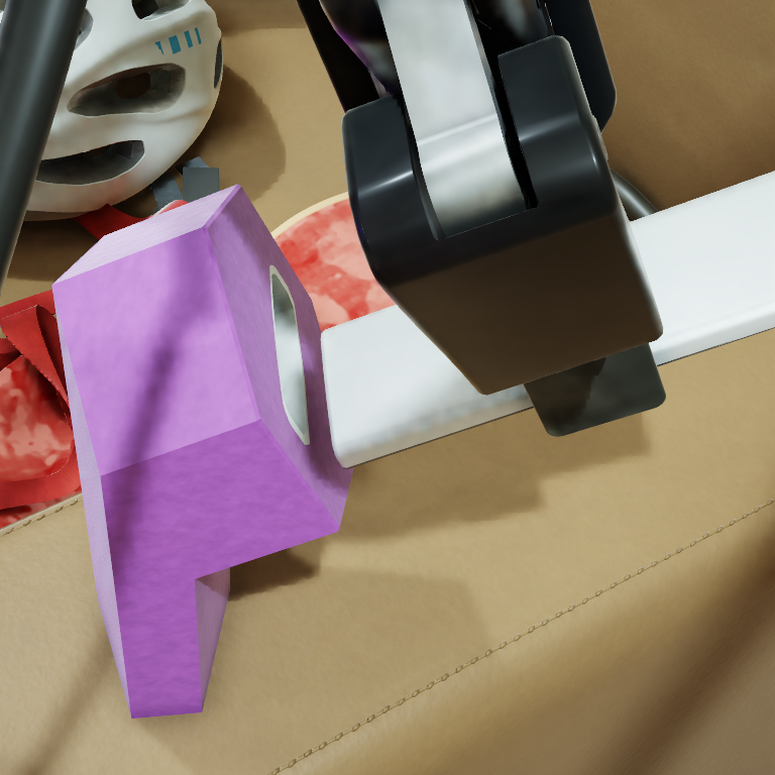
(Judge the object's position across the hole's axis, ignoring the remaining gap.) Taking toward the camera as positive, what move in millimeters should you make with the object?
-3.7 mm
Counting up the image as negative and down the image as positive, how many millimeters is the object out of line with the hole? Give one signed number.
+11.0 mm
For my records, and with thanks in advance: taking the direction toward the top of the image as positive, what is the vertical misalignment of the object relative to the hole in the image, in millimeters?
-11.0 mm
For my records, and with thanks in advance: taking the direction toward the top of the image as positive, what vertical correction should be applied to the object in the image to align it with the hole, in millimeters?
+11.0 mm
